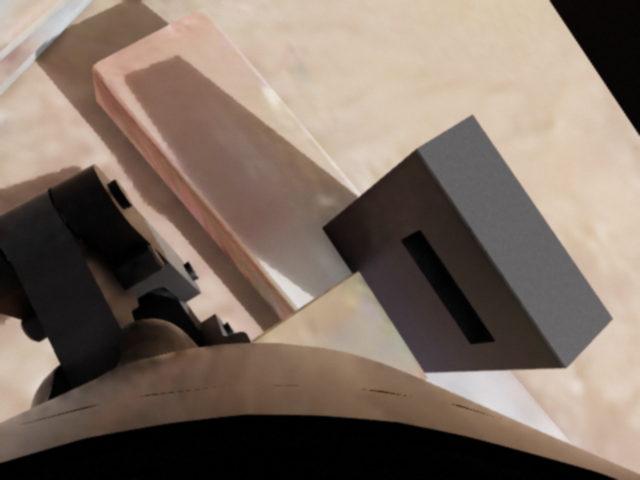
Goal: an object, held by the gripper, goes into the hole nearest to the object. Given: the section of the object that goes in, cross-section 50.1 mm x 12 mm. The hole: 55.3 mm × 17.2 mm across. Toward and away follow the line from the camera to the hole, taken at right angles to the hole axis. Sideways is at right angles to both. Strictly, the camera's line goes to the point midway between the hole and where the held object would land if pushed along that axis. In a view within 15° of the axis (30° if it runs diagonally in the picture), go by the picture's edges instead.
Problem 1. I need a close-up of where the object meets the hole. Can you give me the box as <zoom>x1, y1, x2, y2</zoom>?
<zoom>300, 160, 530, 390</zoom>
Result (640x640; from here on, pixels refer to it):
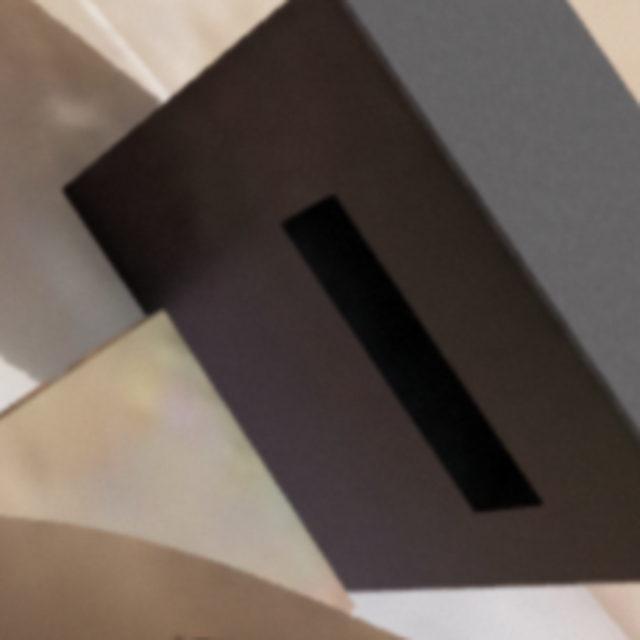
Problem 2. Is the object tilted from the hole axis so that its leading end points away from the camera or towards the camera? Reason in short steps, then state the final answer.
Leading end at [239, 463]
10 mm back along its center line: [191, 502]
If it were straight, that would be at [188, 503]
The difference has a component of 2.5 px towards the camera
At about 2.7 px/mm, that's 2.5 / 2.7 = 0.9 mm
Its rear end leans asin(0.9 / 10) = 5° that way, so its leading end points away from the camera
Final answer: away
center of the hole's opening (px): [406, 358]
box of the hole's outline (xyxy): [279, 193, 544, 513]
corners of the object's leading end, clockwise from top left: [126, 327], [164, 307], [358, 608], [311, 613]
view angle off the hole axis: 57°
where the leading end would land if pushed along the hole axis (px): [393, 341]
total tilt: 5°
